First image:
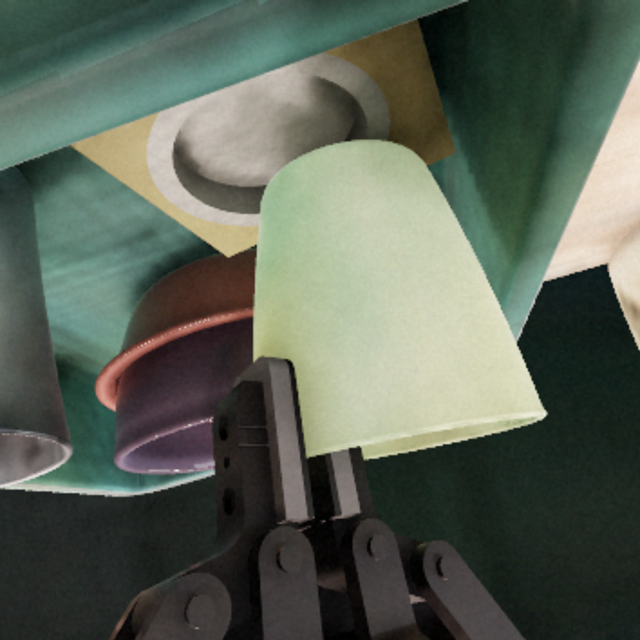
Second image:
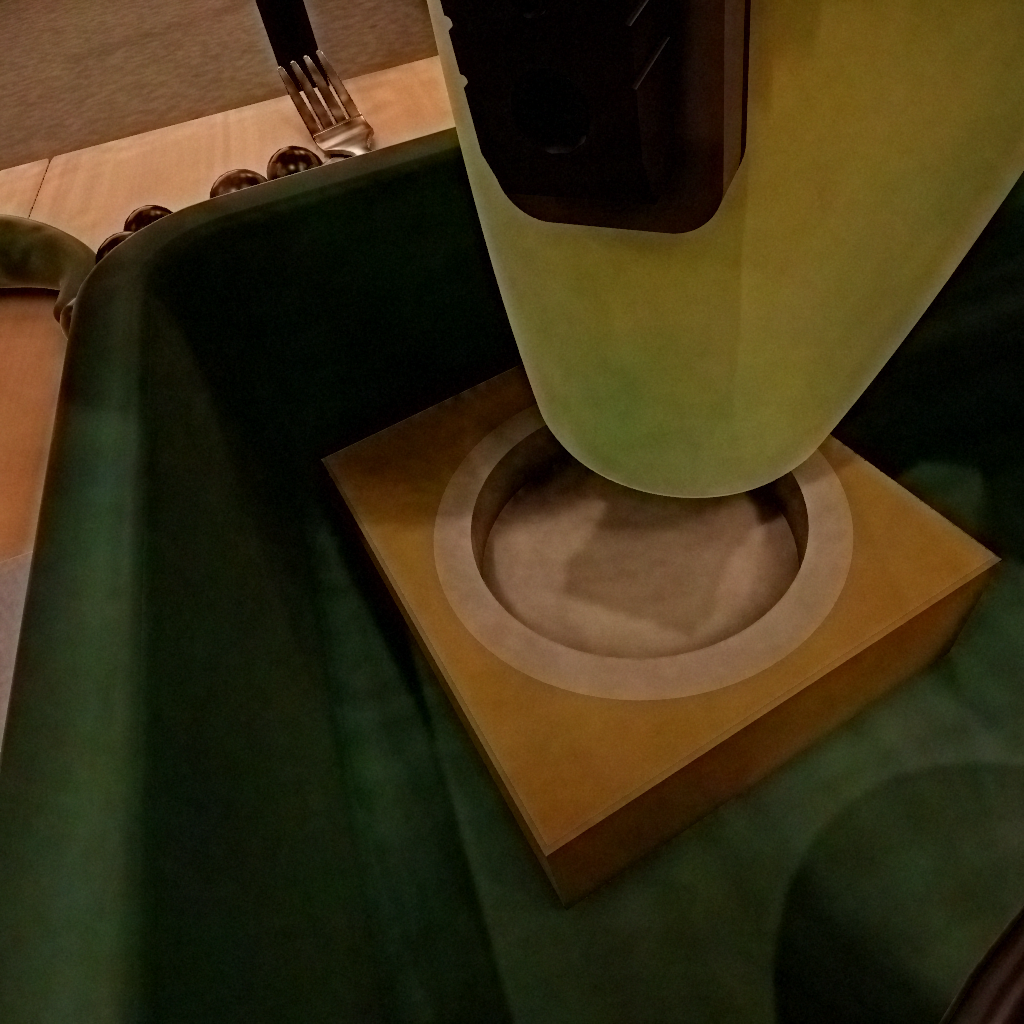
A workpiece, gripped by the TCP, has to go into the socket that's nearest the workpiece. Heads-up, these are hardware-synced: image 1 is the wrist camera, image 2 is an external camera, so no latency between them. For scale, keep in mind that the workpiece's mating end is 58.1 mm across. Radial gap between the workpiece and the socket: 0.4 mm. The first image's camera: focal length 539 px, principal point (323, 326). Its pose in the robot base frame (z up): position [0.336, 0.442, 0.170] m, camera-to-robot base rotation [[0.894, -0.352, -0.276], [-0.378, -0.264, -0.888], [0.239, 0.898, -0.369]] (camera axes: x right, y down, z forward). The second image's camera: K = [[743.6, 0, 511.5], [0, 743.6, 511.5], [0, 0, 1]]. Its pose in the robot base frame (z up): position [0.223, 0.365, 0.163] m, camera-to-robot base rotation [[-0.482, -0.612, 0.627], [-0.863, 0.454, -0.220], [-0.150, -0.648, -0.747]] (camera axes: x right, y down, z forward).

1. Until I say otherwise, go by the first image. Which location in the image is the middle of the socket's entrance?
(273, 154)
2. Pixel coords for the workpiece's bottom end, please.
(343, 189)
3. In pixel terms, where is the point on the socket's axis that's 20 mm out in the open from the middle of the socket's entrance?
(287, 209)
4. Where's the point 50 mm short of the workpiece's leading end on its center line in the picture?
(374, 337)
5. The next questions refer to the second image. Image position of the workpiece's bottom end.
(679, 393)
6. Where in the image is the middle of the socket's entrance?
(632, 512)
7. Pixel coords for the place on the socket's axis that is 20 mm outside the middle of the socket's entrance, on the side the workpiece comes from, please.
(629, 430)
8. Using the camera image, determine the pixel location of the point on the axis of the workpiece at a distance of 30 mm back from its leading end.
(703, 251)
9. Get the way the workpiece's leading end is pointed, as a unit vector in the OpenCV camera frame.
[0.05, 0.61, 0.79]
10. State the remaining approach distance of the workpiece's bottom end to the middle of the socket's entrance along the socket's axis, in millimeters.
7.7 mm
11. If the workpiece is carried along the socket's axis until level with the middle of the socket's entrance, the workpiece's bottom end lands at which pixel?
(678, 423)
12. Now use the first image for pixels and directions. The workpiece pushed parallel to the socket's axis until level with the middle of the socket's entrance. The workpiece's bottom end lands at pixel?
(337, 170)
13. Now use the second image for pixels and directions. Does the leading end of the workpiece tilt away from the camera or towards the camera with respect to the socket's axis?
Away
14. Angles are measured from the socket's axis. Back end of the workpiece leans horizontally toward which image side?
Right
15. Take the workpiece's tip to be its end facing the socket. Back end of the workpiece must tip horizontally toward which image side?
Left
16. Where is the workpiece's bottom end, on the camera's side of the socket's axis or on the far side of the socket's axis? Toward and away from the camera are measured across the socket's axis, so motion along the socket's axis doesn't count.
Far side
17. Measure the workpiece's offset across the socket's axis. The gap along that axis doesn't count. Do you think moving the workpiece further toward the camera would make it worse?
No
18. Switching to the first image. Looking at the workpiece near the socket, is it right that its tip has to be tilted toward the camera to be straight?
No
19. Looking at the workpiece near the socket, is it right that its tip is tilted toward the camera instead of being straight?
Yes
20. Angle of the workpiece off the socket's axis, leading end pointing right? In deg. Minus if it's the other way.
+4
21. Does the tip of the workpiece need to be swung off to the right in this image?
No.
